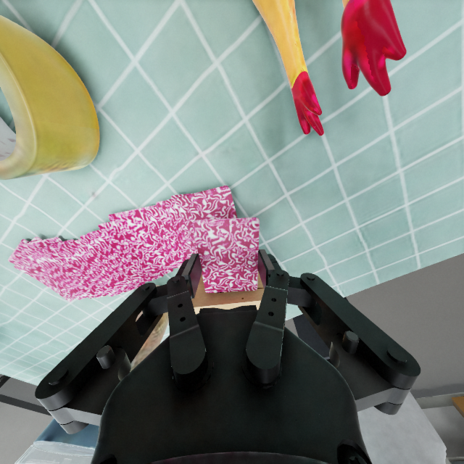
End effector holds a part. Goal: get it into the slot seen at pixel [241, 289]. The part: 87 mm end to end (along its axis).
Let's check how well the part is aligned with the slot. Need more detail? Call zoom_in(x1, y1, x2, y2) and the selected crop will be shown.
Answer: zoom_in(150, 200, 290, 340)
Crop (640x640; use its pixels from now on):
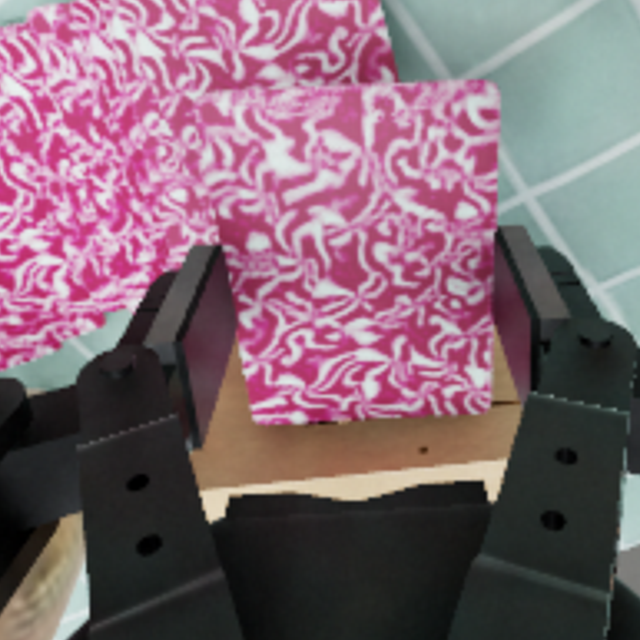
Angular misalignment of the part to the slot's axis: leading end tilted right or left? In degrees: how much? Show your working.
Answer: Leading end at [372, 419]
50 mm back along its center line: [357, 248]
If it were straight, that would be at [341, 252]
The difference has a component of 17.2 px right
At about 4.87 px/mm, that's 17.2 / 4.87 = 3.5 mm
Its rear end leans asin(3.5 / 50) = 4° that way, so its leading end points left
Final answer: 4 degrees left
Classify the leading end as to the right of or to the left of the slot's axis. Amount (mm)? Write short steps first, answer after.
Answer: Leading end at [372, 419], slot at [419, 409]
Gap along the axis ≈ 3.0 mm
Pushed straight in, it lands at [373, 427]
Its miss has a component of 48.0 px left
Scale that way ≈ 4.11 px/mm
Offset = 48.0 / 4.11 = 11.7 mm
Final answer: 11.7 mm left
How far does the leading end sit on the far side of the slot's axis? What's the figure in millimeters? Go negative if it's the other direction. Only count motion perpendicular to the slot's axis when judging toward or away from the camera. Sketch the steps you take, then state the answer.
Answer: Leading end at [372, 419], slot at [419, 409]
Gap along the axis ≈ 3.0 mm
Pushed straight in, it lands at [373, 427]
Its miss has a component of 9.6 px to the near side
Scale that way ≈ 3.36 px/mm
Offset = 9.6 / 3.36 = 2.9 mm
Final answer: -2.9
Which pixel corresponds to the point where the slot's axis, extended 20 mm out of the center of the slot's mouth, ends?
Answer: [411, 350]
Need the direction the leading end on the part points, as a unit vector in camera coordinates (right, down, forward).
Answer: [0.06, 0.88, 0.47]
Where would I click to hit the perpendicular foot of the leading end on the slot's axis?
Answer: [418, 401]
